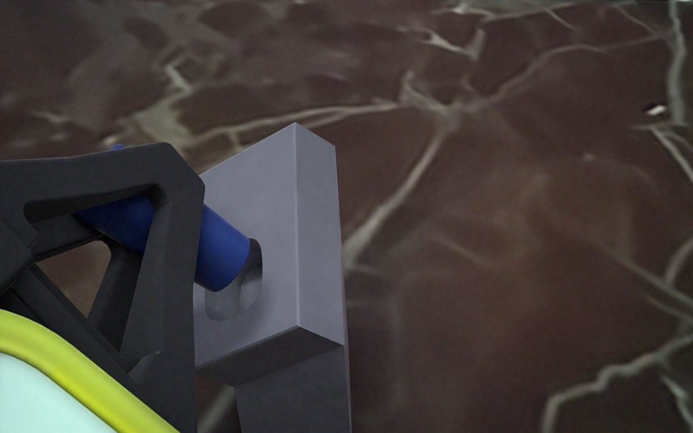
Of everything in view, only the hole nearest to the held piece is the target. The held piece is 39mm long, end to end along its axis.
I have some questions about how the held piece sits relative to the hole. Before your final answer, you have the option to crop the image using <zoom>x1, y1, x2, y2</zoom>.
<zoom>80, 130, 380, 430</zoom>
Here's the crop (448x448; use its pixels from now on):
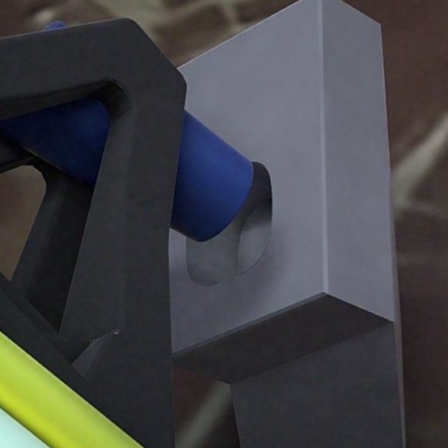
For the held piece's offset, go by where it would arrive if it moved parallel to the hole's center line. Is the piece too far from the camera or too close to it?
Too close to the camera, by 13.9 mm.
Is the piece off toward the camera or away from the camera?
toward the camera
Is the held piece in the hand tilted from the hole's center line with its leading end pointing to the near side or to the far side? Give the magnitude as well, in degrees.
12° to the near side
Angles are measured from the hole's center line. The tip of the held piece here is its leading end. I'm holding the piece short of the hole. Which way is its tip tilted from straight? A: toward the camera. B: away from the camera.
A
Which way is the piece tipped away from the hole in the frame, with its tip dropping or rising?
dropping
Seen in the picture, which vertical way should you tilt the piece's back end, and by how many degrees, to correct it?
Down, 7°
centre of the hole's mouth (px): [228, 223]
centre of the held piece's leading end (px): [222, 200]
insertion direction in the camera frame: [0.65, 0.36, 0.67]
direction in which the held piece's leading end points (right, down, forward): [0.71, 0.51, 0.48]
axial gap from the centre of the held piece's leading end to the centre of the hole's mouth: 14.0 mm
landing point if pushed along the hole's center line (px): [282, 227]
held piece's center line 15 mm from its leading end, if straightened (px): [152, 168]
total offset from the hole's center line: 14.2 mm
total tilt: 14°
